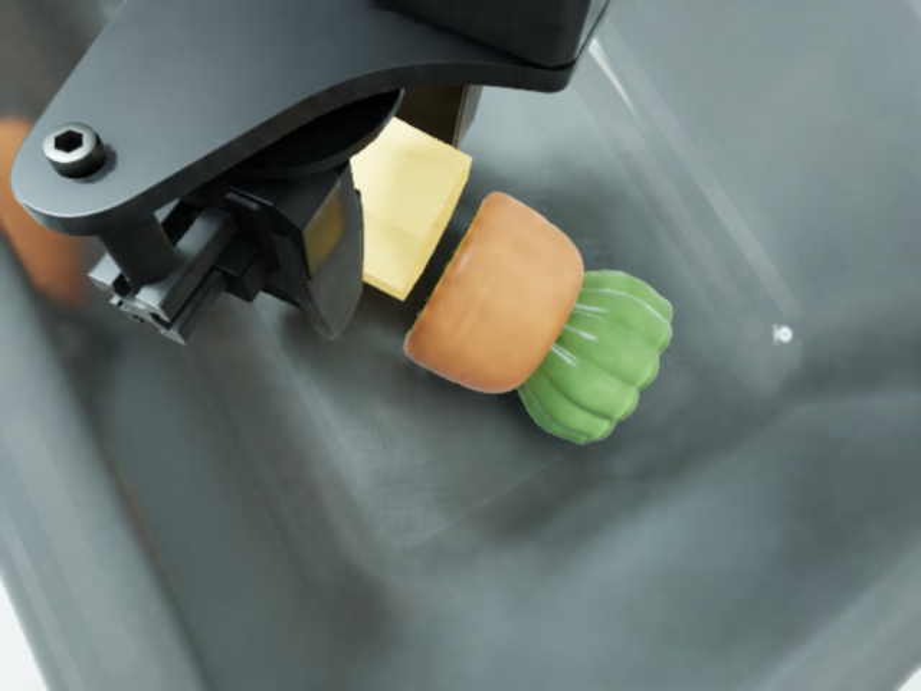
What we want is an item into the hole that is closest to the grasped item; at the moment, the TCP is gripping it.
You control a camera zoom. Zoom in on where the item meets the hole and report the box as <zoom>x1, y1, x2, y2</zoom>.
<zoom>270, 80, 560, 370</zoom>
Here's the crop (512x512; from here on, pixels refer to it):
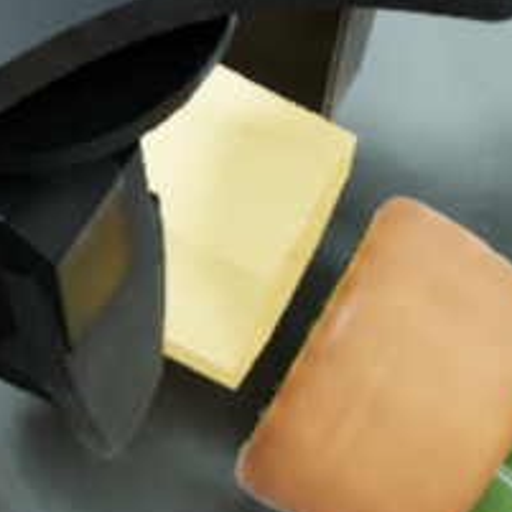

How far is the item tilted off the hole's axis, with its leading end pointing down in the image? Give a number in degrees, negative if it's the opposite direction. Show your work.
Leading end at [295, 267]
10 mm back along its center line: [213, 226]
If it were straight, that would be at [214, 221]
The difference has a component of 5.0 px down in the image
At about 9.23 px/mm, that's 5.0 / 9.23 = 0.5 mm
Its rear end leans asin(0.5 / 10) = 3° that way, so its leading end points up in the image
Answer: -3

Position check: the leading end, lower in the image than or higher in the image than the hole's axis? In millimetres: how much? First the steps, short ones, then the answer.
Leading end at [295, 267], hole at [308, 335]
Gap along the axis ≈ 4.8 mm
Pushed straight in, it lands at [333, 289]
Its miss has a component of 51.8 px up in the image
Scale that way ≈ 9.22 px/mm
Offset = 51.8 / 9.22 = 5.6 mm
Answer: higher, 5.6 mm

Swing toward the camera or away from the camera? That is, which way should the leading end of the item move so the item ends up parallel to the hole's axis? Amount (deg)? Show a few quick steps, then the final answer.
If it were straight, the item would be seen about 91° from end-on
It's seen about 95° from end-on
Its rear end leans 95 - 91 = 4° away from the camera, so its leading end points toward the camera
Answer: away, 4°
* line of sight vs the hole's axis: 89°
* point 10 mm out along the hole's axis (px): [227, 288]
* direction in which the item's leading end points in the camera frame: [0.89, 0.45, 0.02]
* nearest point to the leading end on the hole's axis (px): [269, 312]
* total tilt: 5°
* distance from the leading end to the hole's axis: 6.4 mm
